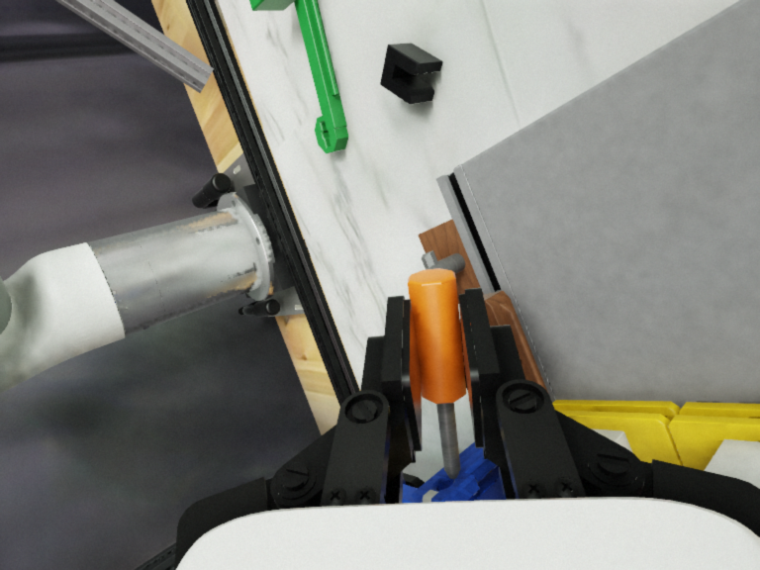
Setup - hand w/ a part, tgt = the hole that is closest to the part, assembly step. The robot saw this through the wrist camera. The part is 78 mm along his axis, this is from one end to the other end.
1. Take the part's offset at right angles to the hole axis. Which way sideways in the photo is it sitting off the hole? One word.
right
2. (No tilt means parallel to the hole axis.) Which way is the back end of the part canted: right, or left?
It's canted right.
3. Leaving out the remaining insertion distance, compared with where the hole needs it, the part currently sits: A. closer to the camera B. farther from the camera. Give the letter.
A
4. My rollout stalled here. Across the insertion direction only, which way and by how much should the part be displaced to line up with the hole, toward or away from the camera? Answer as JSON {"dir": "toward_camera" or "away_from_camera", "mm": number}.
{"dir": "away_from_camera", "mm": 4.4}
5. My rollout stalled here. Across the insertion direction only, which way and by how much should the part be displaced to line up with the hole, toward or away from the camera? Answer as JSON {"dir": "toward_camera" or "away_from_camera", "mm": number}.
{"dir": "away_from_camera", "mm": 4.4}
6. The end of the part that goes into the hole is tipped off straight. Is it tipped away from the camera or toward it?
away
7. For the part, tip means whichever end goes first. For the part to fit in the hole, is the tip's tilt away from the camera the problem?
Yes
